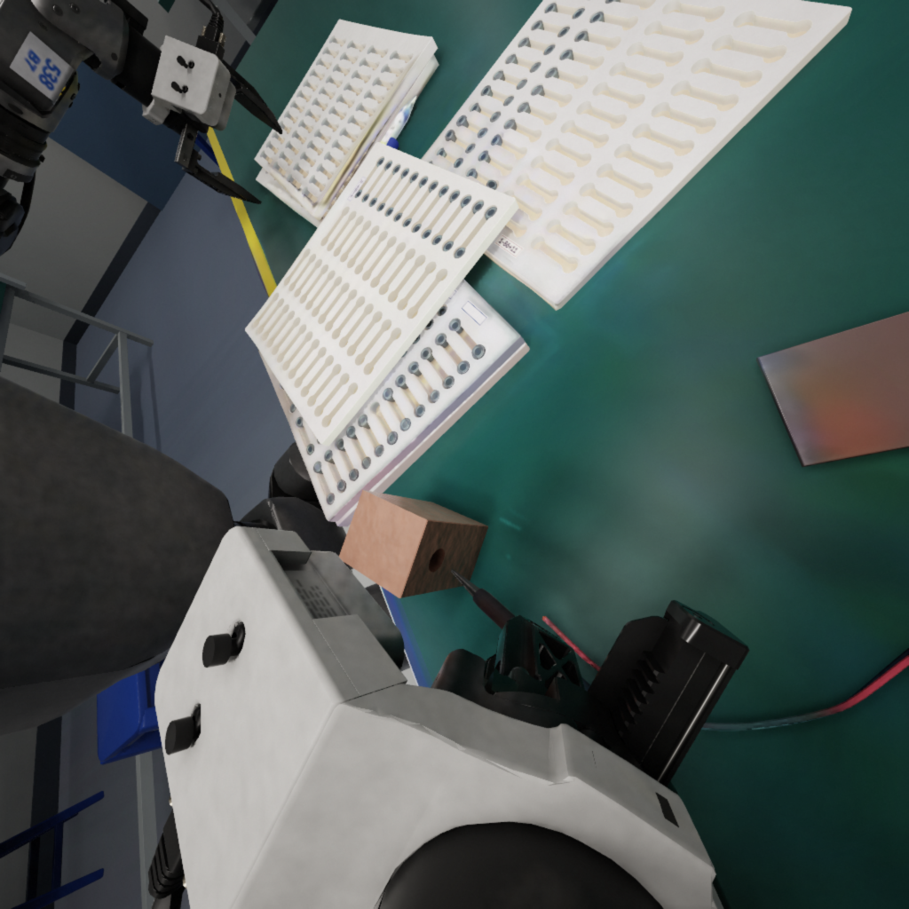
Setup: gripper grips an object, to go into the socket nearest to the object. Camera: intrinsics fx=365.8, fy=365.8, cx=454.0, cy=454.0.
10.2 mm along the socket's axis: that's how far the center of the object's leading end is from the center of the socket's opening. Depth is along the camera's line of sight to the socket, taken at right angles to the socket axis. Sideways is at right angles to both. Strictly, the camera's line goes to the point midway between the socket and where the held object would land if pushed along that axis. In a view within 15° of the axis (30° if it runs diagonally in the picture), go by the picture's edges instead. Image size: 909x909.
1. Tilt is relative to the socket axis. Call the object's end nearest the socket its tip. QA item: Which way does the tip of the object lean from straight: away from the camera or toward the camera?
The tip leans 11° away from the camera.
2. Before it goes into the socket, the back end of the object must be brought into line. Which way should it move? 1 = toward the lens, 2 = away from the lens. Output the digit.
2
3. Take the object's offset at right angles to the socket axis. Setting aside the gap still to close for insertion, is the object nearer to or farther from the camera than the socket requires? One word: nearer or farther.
farther
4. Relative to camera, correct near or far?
Near
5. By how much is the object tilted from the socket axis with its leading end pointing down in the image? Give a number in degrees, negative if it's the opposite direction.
-11
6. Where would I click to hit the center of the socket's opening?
(436, 560)
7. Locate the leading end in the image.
(451, 570)
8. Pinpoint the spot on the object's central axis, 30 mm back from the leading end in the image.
(488, 603)
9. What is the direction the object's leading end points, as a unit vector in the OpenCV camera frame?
[-0.61, -0.33, 0.72]
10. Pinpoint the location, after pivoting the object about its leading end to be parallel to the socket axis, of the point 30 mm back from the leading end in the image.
(498, 595)
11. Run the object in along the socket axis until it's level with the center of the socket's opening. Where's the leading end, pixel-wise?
(437, 562)
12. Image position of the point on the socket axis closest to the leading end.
(451, 567)
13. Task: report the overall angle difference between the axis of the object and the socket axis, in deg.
15°
